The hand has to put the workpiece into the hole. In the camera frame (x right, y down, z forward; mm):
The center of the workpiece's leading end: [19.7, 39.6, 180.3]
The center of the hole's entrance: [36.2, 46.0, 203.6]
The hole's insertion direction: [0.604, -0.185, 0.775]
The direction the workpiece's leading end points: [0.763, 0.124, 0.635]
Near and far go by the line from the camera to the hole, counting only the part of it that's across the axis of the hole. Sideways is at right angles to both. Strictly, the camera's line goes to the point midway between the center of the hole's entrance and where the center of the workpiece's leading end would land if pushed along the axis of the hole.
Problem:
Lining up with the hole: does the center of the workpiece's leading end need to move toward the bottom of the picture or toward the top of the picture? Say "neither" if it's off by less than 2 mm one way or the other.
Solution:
Down
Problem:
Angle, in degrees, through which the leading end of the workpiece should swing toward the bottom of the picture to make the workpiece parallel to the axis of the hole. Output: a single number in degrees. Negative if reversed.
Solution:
-21.6
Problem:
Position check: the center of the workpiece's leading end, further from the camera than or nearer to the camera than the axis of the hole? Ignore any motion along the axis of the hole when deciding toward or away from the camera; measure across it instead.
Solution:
Nearer
